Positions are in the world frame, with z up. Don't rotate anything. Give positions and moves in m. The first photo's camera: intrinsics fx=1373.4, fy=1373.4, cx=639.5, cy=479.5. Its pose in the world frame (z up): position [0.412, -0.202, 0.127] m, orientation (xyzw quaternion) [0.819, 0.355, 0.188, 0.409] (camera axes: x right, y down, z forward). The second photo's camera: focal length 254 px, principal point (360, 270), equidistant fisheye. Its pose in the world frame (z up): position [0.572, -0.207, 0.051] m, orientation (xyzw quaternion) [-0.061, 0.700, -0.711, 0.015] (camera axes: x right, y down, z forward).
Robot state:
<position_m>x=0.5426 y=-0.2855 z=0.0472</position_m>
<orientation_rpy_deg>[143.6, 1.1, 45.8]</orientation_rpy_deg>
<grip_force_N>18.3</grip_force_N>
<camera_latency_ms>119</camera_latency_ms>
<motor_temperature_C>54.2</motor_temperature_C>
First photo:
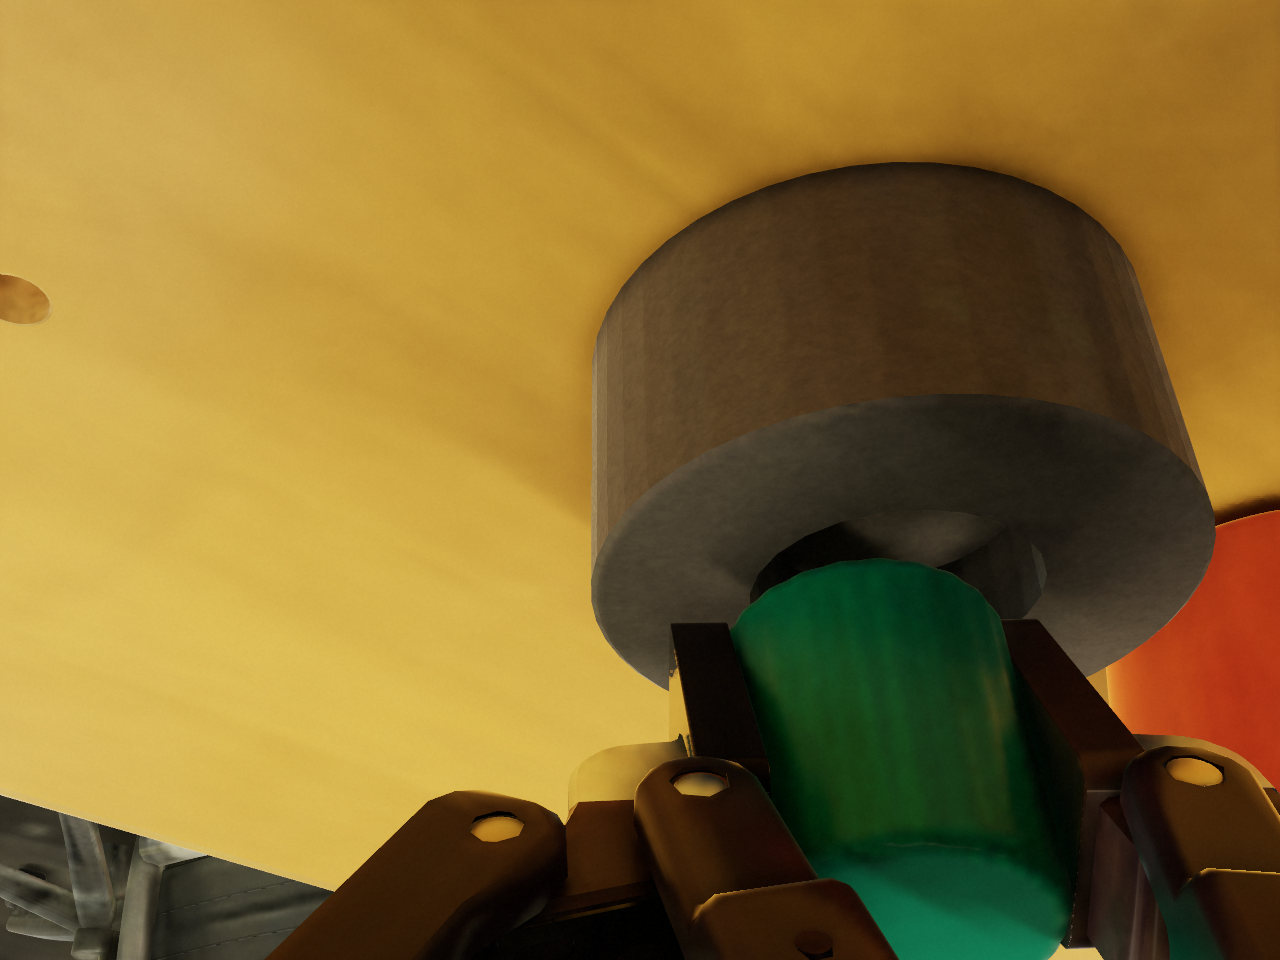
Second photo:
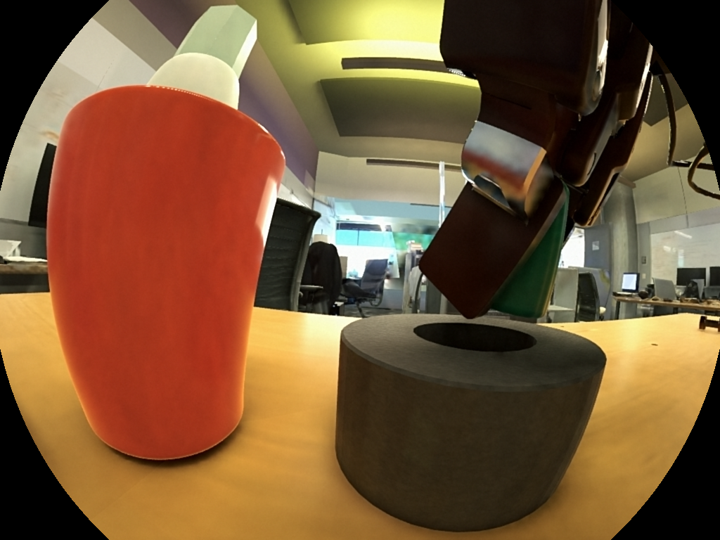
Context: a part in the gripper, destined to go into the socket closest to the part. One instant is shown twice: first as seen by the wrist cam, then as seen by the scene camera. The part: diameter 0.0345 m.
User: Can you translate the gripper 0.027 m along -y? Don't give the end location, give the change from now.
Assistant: x=0.0000 y=-0.0270 z=0.0000
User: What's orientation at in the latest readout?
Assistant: [143.6, 1.1, 45.8]
